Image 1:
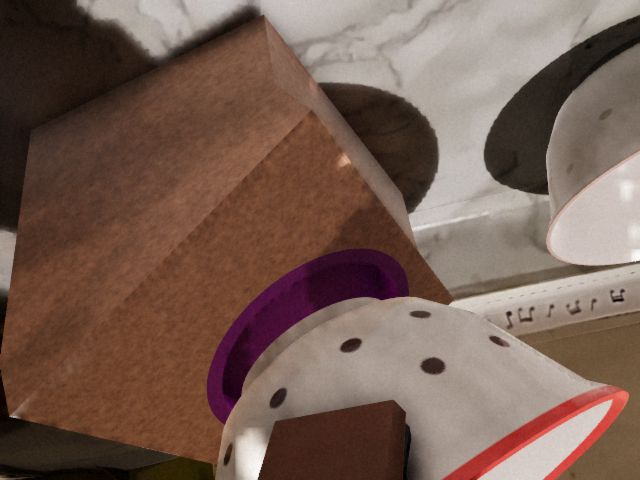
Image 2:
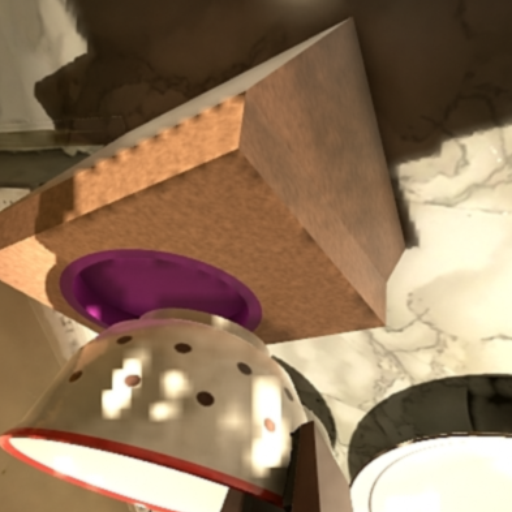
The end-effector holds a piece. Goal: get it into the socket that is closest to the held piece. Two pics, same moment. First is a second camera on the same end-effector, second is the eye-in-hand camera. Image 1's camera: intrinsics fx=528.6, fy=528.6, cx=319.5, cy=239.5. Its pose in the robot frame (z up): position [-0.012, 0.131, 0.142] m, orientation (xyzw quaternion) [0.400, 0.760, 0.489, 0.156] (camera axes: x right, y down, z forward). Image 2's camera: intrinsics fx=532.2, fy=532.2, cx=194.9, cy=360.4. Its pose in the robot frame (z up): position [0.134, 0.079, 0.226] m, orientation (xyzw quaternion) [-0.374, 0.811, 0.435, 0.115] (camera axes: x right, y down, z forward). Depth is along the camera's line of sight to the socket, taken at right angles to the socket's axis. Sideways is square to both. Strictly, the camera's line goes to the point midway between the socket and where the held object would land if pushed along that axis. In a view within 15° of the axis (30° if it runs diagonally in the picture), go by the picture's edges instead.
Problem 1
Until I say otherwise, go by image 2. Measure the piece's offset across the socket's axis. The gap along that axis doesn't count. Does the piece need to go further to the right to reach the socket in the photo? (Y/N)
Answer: N
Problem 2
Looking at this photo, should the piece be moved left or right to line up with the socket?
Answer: It should be moved left.
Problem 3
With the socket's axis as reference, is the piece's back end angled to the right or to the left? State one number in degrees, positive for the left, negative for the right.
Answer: 7
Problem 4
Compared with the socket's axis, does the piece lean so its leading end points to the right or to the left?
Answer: right
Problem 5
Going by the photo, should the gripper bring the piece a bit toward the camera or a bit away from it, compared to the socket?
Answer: A bit away from the camera, 14.1 mm.
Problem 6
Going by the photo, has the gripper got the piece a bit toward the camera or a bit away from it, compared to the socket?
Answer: A bit toward the camera, 14.1 mm.
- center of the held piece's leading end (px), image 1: (321, 359)
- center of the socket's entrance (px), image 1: (317, 346)
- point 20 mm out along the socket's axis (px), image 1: (347, 385)
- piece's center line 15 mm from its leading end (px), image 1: (346, 398)
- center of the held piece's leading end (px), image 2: (203, 344)
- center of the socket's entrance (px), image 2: (160, 306)
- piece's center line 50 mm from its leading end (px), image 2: (167, 467)
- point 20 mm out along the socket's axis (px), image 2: (153, 349)
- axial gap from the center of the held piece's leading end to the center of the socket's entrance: 20.2 mm
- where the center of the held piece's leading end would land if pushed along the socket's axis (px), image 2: (209, 298)
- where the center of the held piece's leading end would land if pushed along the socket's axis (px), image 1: (289, 318)
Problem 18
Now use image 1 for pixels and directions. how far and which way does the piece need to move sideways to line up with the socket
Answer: 1.6 mm right
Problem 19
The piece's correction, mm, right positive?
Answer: 1.6 mm
